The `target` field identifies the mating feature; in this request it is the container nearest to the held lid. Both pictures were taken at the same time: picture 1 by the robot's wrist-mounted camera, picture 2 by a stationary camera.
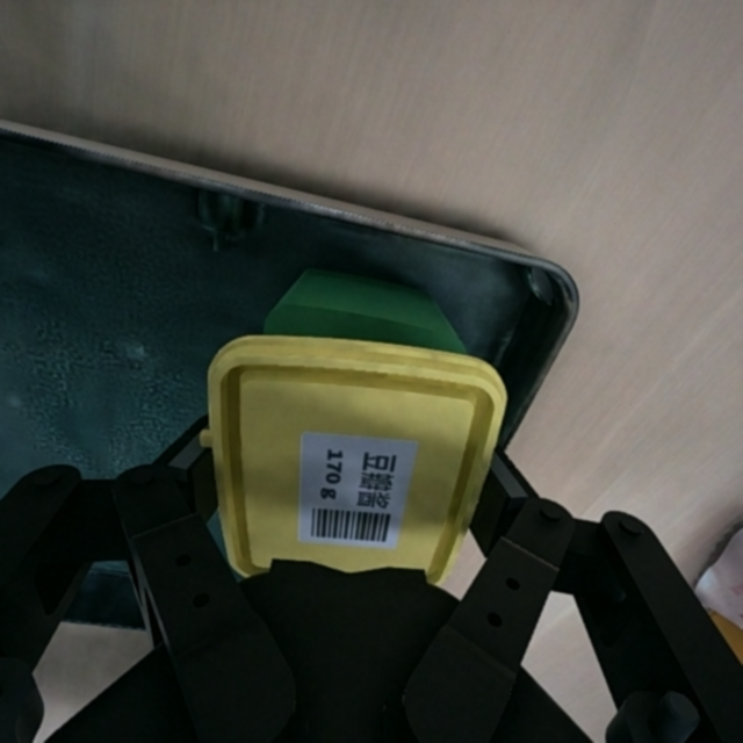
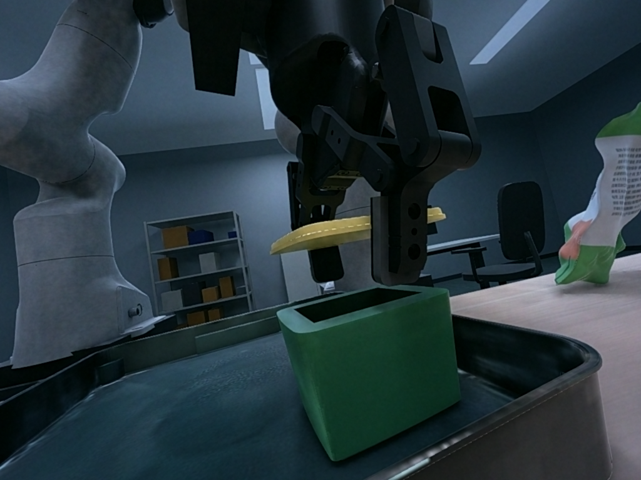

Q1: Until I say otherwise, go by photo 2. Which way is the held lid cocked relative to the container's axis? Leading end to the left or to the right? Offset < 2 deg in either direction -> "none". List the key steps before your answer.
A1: Leading end at [351, 240]
10 mm back along its center line: [347, 223]
If it were straight, that would be at [348, 223]
The difference has a component of 0.1 px to the left
At about 1.7 px/mm, that's 0.1 / 1.7 = 0.1 mm
Its back end leans asin(0.1 / 10) = 1° that way, so its leading end points to the right
=> none
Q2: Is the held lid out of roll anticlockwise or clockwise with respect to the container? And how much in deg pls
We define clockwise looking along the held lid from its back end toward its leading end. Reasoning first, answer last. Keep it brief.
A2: Across its leading end, its midline runs from [278, 252] to [407, 230]
Matched to the container, that would run from [276, 253] to [413, 228]
So it's rolled about 8° anticlockwise
=> 8 deg anticlockwise
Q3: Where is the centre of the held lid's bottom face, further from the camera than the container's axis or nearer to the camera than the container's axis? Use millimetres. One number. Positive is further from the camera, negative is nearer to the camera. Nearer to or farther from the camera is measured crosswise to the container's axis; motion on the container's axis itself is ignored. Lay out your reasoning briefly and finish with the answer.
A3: Photo 2: leading end at [351, 240], container at [353, 301]
Photo 1: leading end at [344, 477], container at [349, 421]
Let g be the gap along the axis, d the offset away from photo 2's camera, and s the offset to the right in photo 2
s ≈ 5.5 mm
In photo 2 it looks 34.8 mm out along the axis: 0.98 g + 0.19 d = 34.8
In photo 1 it looks -0.5 mm across the axis (right is positive): -0.84 d + 0.55 s = -0.5
Solving: g = 34.7 mm, d = 4.2 mm
=> 4.2
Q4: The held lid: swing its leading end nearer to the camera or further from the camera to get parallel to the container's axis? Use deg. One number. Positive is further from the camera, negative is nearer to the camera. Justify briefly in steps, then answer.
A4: If it were straight, the held lid would be seen about 93° from end-on
It's seen about 93° from end-on
Its back end leans 93 - 93 = 0°
=> 0
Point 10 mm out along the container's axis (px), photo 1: [348, 439]
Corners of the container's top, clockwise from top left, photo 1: [267, 291], [483, 340], [408, 514], [242, 486]
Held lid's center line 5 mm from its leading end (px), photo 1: [343, 491]
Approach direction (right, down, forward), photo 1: [0.00, -0.52, 0.85]
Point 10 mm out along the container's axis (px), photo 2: [350, 284]
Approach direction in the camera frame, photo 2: [0.19, 0.98, -0.07]
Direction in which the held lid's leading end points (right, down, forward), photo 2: [0.19, 0.98, -0.08]
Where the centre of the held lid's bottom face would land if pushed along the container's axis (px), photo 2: [363, 298]
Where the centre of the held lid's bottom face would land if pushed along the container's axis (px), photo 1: [349, 405]
